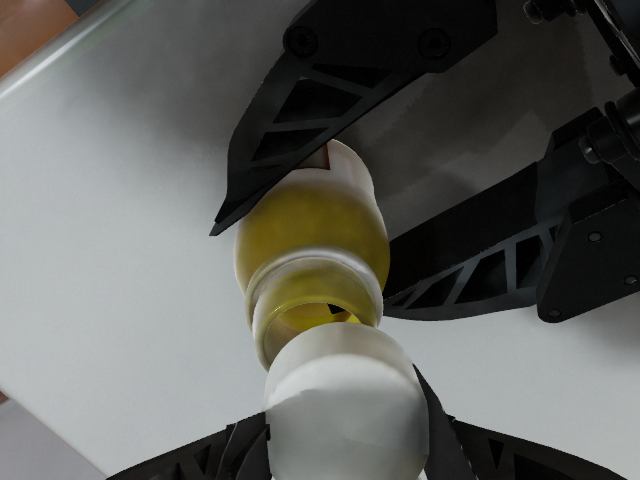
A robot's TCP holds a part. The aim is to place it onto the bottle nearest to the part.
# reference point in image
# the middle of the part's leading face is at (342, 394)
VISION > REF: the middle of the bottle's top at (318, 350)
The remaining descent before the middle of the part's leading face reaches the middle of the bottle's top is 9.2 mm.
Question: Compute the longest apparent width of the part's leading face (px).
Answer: 155 px
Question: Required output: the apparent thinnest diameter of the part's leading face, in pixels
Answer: 142 px
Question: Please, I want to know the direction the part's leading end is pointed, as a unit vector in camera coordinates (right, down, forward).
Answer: [-0.01, -0.21, 0.98]
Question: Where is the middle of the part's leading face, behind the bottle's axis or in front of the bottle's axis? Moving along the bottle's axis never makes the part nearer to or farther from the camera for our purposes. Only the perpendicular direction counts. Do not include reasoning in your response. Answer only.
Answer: behind
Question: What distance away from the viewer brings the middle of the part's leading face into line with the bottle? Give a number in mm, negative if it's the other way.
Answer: -4.4
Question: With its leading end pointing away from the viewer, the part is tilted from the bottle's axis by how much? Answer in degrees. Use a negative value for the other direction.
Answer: 16
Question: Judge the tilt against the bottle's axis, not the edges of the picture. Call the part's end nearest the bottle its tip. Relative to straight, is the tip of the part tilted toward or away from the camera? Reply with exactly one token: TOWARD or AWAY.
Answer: AWAY
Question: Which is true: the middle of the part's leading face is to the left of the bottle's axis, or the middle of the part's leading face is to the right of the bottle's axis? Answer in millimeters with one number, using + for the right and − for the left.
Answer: 4.2
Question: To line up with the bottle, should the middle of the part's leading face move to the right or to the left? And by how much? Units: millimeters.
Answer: left, 4.2 mm
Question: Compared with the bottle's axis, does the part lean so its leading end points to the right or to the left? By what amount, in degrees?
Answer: right, 1°
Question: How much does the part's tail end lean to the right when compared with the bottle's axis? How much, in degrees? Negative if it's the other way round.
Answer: -1
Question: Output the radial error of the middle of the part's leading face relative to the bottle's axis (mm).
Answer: 6.1 mm
